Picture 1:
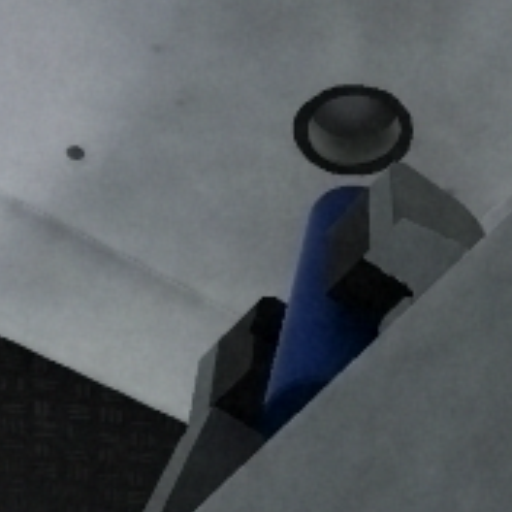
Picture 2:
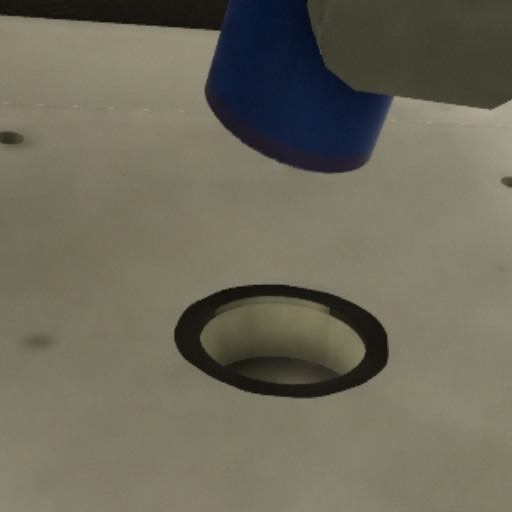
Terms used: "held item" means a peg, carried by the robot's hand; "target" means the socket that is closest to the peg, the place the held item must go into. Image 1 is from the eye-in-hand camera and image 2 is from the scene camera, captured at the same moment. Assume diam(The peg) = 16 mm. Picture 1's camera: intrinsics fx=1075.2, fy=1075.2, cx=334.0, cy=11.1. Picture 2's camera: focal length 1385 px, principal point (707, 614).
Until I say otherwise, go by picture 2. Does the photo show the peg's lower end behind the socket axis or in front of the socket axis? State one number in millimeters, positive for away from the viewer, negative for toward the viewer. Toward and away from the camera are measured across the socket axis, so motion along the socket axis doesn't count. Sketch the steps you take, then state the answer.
Picture 2: leading end at (289, 123), socket at (284, 338)
Picture 1: leading end at (355, 226), socket at (354, 131)
Let g be the gap along the axis, d the offset away from picture 2's camera, and s the offset to the right in picture 2
s ≈ -0.1 mm
In picture 2 it looks 20.3 mm out along the axis: 0.84 g + 0.54 d = 20.3
In picture 1 it looks 0.1 mm across the axis (right is positive): -0.78 d - 0.63 s = 0.1
Solving: g = 24.2 mm, d = 0.0 mm
Answer: 0.0
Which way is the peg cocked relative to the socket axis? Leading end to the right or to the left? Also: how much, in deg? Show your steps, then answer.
Leading end at (289, 123)
10 mm back along its center line: (320, 30)
If it were straight, that would be at (292, 18)
The difference has a component of 28.7 px to the right
At about 11.52 px/mm, that's 28.7 / 11.52 = 2.5 mm
Its rear end leans asin(2.5 / 10) = 14° that way, so its leading end points to the left
Answer: Left, 14°
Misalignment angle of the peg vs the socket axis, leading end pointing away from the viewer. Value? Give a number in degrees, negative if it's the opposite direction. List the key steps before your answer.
If it were straight, the peg would be seen about 66° from end-on
It's seen about 61° from end-on
Its rear end leans 66 - 61 = 5° toward the viewer, so its leading end points away from the viewer
Answer: 5
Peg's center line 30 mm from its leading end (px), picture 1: (338, 337)
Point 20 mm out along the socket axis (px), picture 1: (354, 208)
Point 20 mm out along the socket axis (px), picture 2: (289, 163)
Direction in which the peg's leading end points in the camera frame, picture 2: [-0.47, 0.63, 0.62]
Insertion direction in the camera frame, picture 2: [-0.22, 0.73, 0.65]
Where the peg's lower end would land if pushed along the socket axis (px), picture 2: (283, 338)
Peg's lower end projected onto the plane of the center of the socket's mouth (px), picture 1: (354, 132)
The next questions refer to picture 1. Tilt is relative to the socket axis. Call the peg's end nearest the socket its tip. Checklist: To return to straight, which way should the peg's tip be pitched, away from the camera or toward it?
The tip should be pitched 15° toward the camera.
